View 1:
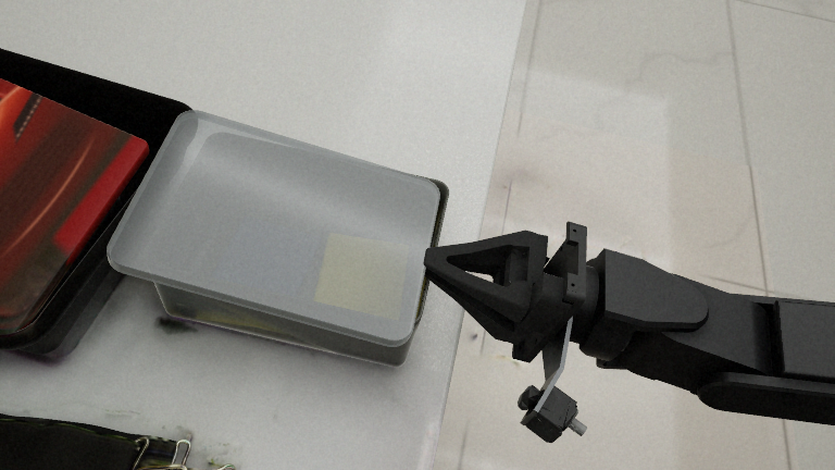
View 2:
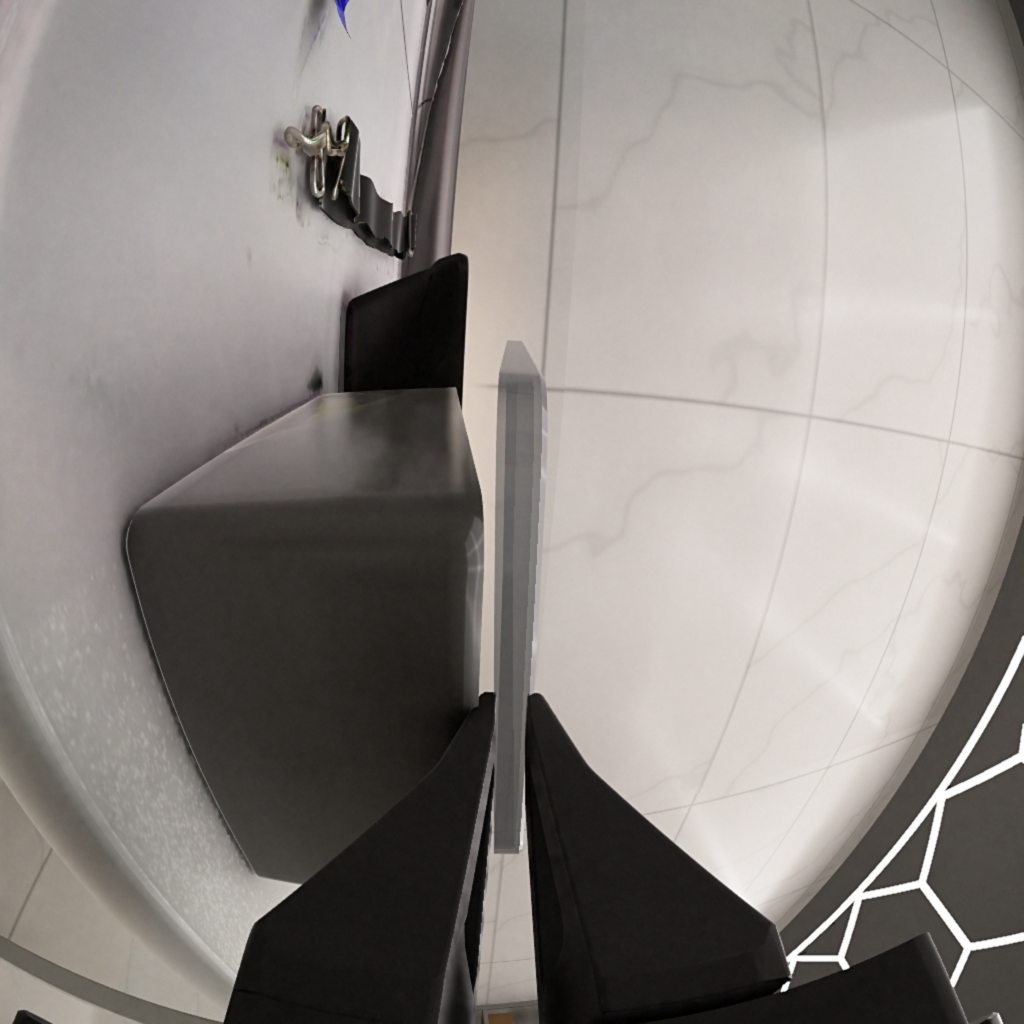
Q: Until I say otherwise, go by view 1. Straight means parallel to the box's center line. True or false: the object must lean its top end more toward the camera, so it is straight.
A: False
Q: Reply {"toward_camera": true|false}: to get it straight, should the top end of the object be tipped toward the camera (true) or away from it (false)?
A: {"toward_camera": false}
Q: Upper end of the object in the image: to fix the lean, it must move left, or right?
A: left
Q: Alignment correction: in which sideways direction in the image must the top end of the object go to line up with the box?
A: Left
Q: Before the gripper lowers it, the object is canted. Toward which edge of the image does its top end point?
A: Right
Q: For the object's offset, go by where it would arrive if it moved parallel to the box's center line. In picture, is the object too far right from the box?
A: No
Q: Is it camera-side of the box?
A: Yes.
